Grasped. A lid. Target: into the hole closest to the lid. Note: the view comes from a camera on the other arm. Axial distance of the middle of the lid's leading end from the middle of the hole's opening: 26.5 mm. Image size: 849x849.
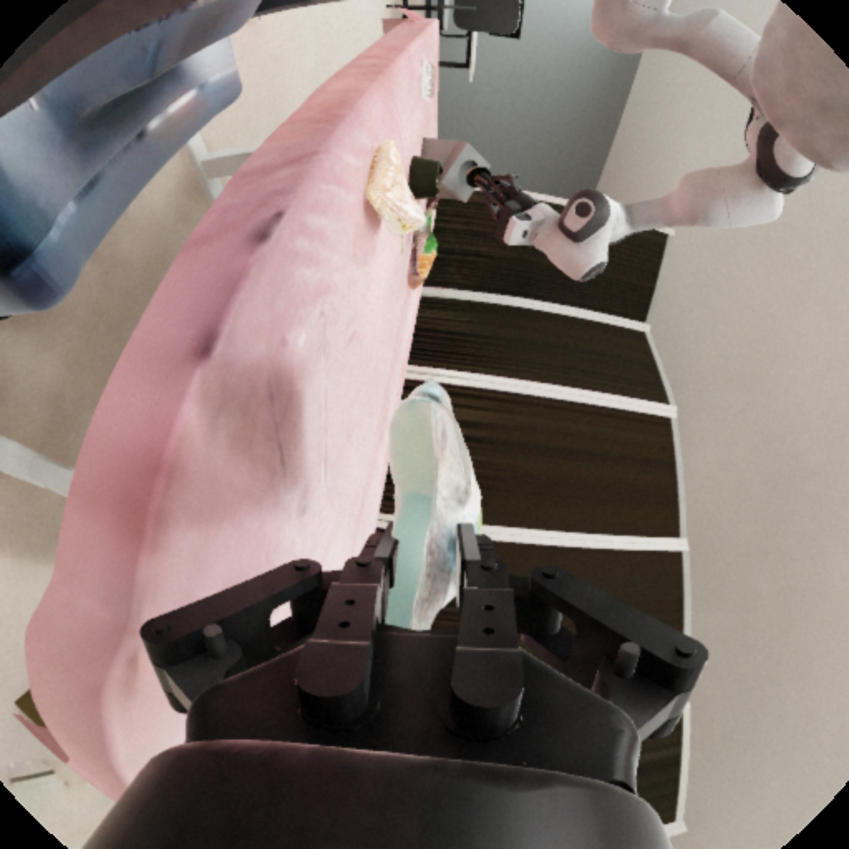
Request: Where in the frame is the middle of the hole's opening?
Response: [468, 172]
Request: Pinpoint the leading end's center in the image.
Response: [476, 174]
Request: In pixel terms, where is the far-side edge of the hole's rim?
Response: [477, 175]
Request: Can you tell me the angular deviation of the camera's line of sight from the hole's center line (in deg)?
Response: 46 degrees
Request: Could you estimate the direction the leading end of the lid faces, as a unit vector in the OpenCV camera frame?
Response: [-0.28, -0.89, 0.35]
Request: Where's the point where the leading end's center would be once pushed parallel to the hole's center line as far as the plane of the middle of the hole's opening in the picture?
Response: [468, 172]
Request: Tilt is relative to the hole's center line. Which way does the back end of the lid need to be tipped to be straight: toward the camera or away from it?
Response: The back end needs to be tipped away from the camera.
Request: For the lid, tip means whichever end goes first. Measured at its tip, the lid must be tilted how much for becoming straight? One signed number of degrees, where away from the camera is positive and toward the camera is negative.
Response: -14°
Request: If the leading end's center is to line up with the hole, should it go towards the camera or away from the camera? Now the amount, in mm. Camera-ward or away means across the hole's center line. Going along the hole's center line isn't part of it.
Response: Unclear from this view: somewhere between 10.0 mm towards and 13.0 mm away. I'd look again from closer, or from another side.
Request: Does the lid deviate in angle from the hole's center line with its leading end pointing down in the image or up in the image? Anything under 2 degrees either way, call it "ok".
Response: Up
